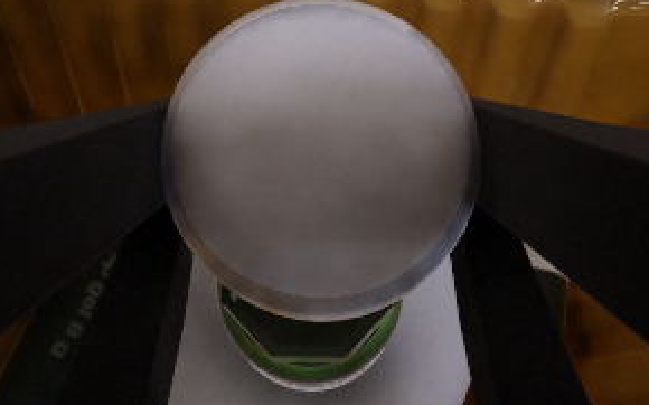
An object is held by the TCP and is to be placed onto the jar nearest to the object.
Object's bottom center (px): (319, 163)
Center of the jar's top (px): (308, 265)
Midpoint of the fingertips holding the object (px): (321, 145)
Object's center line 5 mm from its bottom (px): (319, 151)
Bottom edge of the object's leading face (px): (322, 321)

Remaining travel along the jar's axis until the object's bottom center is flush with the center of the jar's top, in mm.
Unclear from nearly end-on: probably 31 to 44 mm. A side view would help.
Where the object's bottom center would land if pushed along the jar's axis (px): (321, 249)

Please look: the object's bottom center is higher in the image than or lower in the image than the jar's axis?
Higher

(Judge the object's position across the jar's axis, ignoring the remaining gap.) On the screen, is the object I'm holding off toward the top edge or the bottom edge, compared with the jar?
top

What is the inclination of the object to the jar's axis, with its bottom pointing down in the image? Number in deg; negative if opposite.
-7

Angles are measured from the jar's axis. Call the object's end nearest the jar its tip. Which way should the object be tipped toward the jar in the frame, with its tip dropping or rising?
dropping
